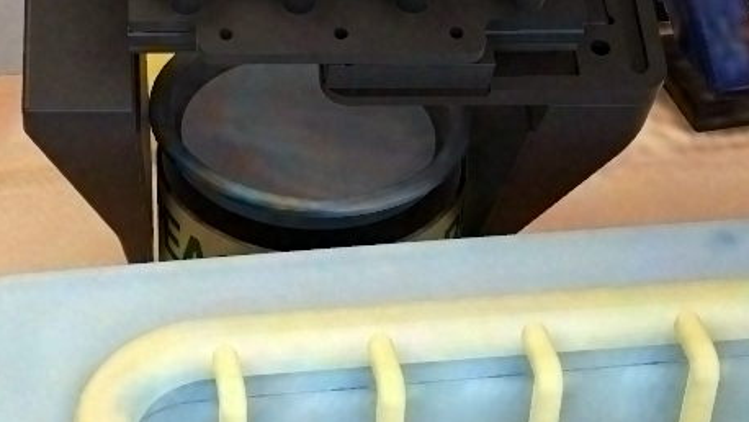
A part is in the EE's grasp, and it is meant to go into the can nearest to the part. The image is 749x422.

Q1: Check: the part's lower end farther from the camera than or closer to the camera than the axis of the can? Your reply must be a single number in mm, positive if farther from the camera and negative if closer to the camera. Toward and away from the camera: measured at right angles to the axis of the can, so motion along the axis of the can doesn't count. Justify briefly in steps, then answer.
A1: Bottom at (306, 137), can at (309, 152)
Gap along the axis ≈ 0.7 mm
Pushed straight in, it lands at (306, 140)
Its miss has a component of 12.5 px farther from the camera
Scale that way ≈ 2.99 px/mm
Offset = 12.5 / 2.99 = 4.2 mm
Final answer: 4.2

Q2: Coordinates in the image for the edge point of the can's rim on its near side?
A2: (306, 253)

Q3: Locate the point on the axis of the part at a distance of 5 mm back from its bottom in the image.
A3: (307, 119)

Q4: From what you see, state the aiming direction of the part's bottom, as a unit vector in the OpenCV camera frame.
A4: [0.05, 0.81, 0.58]

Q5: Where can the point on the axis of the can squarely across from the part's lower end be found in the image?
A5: (309, 150)
